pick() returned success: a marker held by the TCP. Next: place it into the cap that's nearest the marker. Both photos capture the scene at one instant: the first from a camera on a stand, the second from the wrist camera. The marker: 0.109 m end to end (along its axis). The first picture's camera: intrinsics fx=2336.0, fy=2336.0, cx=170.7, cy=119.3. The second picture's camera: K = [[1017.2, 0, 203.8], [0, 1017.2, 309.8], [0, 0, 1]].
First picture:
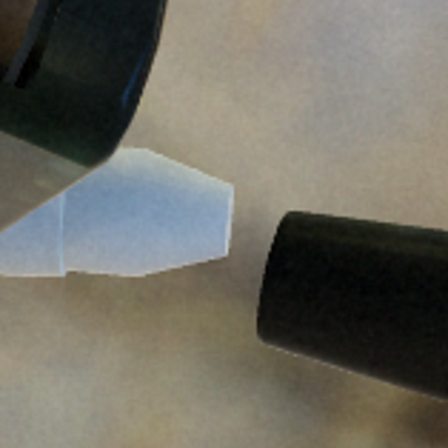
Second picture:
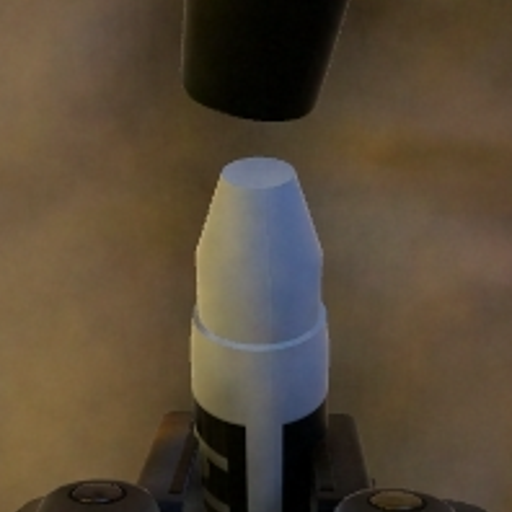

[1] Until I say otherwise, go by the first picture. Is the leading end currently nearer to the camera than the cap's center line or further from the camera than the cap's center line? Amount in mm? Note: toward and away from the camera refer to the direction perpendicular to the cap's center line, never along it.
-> Nearer, 8.7 mm

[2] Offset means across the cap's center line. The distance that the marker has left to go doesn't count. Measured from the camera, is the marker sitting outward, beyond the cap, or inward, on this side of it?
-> Inward

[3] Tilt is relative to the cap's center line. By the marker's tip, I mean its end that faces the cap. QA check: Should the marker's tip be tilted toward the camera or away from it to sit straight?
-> The tip should be tilted 8° toward the camera.

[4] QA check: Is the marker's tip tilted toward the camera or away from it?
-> The tip is tilted 8° away from the camera.

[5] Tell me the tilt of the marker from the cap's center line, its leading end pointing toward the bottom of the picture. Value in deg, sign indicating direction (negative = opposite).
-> -7

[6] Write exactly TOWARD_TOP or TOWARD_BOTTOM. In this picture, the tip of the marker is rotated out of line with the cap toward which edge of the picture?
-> TOWARD_TOP
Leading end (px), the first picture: [229, 220]
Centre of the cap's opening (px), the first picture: [275, 276]
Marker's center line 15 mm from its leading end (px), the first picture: [97, 209]
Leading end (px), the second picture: [258, 172]
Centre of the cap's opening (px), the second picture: [248, 92]
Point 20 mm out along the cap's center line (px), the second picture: [221, 243]
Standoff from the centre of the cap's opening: 4.9 mm
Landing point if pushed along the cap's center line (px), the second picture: [266, 130]
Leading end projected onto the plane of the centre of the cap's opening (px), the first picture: [271, 229]

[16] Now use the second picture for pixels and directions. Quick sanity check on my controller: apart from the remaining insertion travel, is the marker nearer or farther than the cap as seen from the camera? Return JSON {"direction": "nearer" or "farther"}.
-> {"direction": "nearer"}

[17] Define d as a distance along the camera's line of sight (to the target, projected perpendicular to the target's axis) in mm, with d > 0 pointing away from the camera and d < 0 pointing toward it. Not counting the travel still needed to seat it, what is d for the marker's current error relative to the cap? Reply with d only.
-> -9.8
